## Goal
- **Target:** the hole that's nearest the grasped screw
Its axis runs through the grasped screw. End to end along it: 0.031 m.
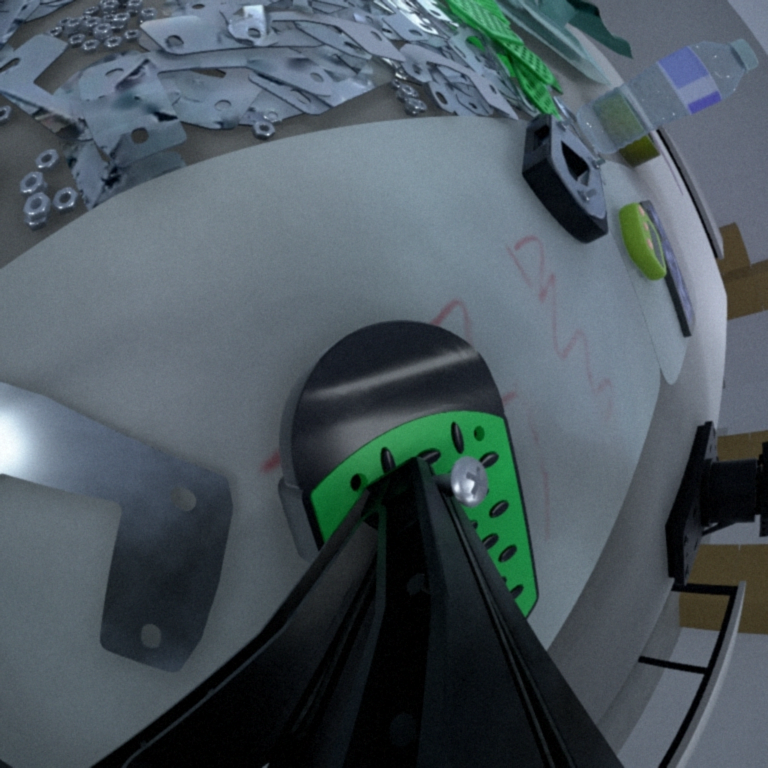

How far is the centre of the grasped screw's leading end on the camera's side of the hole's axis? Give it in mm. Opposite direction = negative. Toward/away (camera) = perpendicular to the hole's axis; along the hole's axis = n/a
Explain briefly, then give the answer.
Leading end at (365,495), hole at (359,483)
Gap along the axis ≈ 2.1 mm
Pushed straight in, it lands at (360,494)
Its miss has a component of 3.5 px farther from the camera
Scale that way ≈ 4.08 px/mm
Offset = 3.5 / 4.08 = 0.9 mm
Final answer: -0.9

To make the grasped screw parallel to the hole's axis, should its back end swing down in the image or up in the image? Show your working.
Leading end at (365,495)
30 mm back along its center line: (472,481)
If it were straight, that would be at (463,513)
The difference has a component of 32.8 px up in the image
At about 6.67 px/mm, that's 32.8 / 6.67 = 4.9 mm
Its back end leans asin(4.9 / 30) = 9° that way, so its leading end points down in the image
Final answer: down

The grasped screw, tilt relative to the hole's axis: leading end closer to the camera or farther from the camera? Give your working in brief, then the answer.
If it were straight, the grasped screw would be seen about 29° from end-on
It's seen about 32° from end-on
Its back end leans 32 - 29 = 3° farther from the camera, so its leading end points closer to the camera
Final answer: closer

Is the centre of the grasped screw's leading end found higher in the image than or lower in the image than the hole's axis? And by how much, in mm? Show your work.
Leading end at (365,495), hole at (359,483)
Gap along the axis ≈ 2.1 mm
Pushed straight in, it lands at (360,494)
Its miss has a component of 11.0 px down in the image
Scale that way ≈ 4.56 px/mm
Offset = 11.0 / 4.56 = 2.4 mm
Final answer: 2.4 mm lower
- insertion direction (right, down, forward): [-0.52, 0.16, 0.84]
